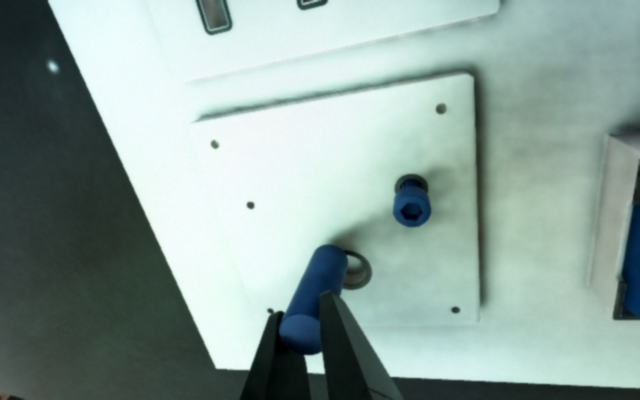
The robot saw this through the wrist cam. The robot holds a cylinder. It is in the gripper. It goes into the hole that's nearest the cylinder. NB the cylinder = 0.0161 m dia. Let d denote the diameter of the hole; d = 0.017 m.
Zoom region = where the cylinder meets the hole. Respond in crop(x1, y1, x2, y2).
crop(240, 160, 460, 380)
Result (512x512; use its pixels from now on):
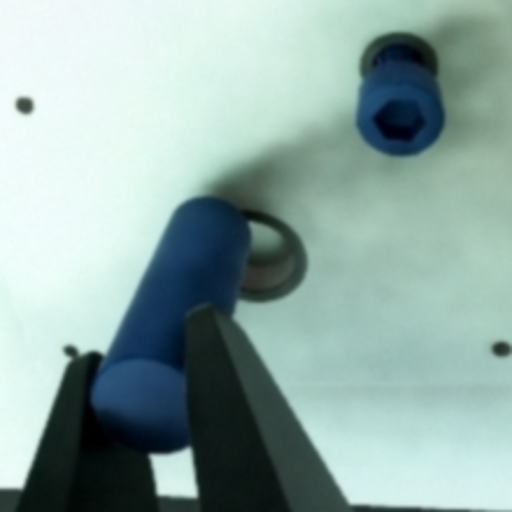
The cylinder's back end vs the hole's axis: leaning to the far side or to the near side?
Near side
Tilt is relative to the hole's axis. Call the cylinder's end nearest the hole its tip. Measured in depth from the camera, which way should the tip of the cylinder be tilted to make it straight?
Toward the camera
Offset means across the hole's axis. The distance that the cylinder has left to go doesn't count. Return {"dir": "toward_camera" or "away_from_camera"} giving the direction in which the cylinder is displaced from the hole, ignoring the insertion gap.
{"dir": "toward_camera"}
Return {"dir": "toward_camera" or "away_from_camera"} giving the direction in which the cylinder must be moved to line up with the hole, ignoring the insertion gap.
{"dir": "away_from_camera"}
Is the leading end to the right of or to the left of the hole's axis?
Left
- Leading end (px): (209, 233)
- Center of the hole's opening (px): (250, 257)
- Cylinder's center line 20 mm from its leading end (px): (189, 290)
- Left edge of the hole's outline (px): (208, 245)
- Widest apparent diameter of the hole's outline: 88 px
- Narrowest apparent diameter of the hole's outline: 69 px
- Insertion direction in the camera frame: [0.21, -0.44, 0.87]
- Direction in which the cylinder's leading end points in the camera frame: [0.19, -0.31, 0.93]
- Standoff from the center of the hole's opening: 5 mm
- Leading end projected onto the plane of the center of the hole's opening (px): (214, 219)
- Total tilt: 8°
